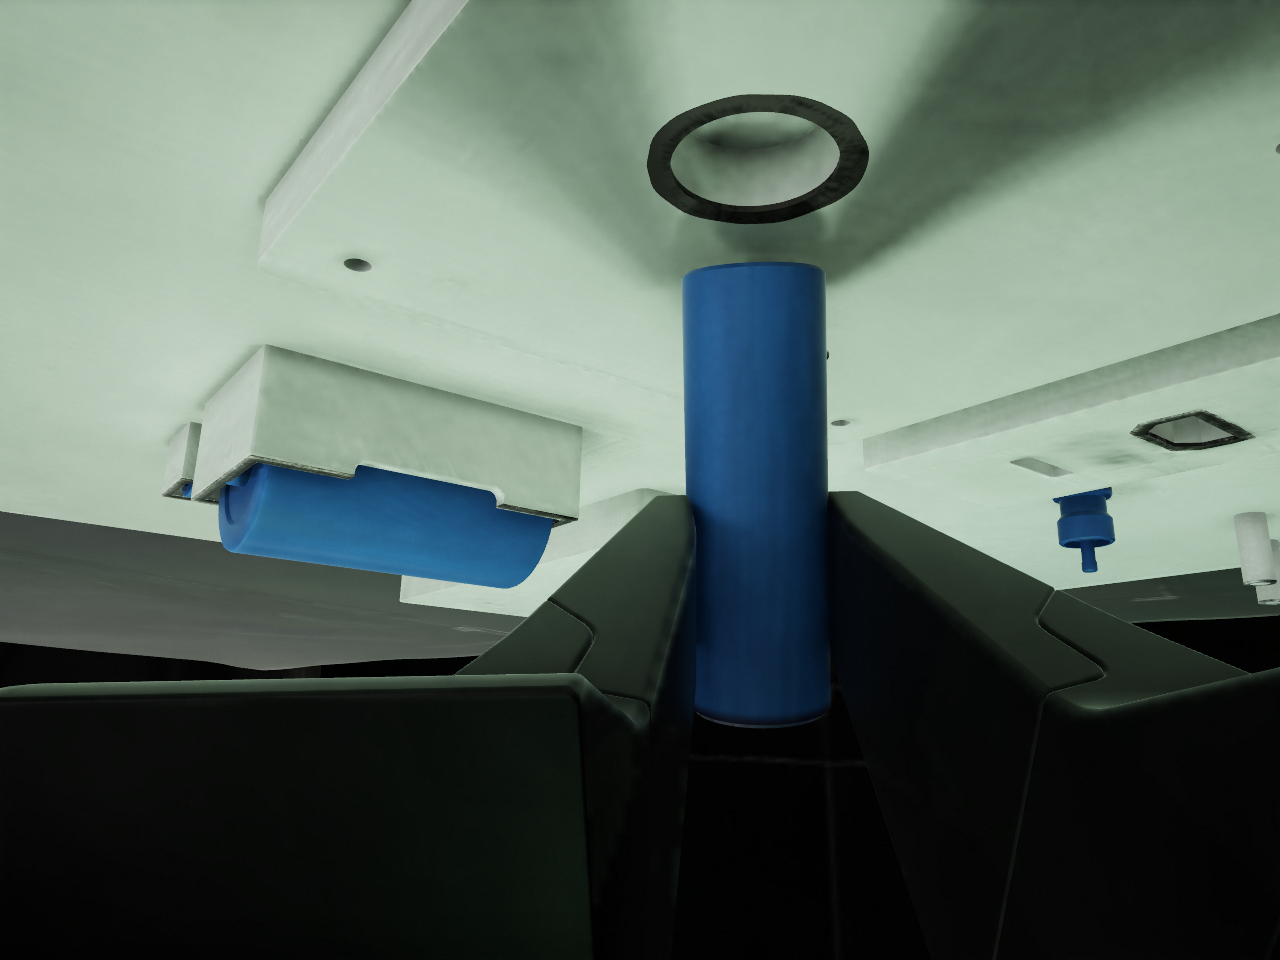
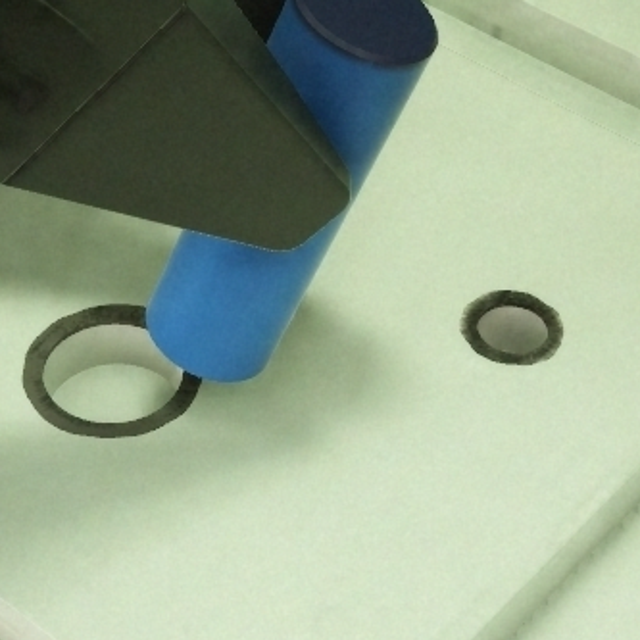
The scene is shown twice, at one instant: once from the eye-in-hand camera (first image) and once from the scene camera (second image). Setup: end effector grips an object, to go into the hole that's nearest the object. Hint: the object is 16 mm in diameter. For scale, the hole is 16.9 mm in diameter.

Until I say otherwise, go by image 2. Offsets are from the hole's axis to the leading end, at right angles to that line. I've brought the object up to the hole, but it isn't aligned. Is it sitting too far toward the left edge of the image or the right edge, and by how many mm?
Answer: The right edge, 12 mm

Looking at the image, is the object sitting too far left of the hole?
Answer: No

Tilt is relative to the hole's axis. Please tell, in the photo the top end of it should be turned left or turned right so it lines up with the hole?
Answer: left
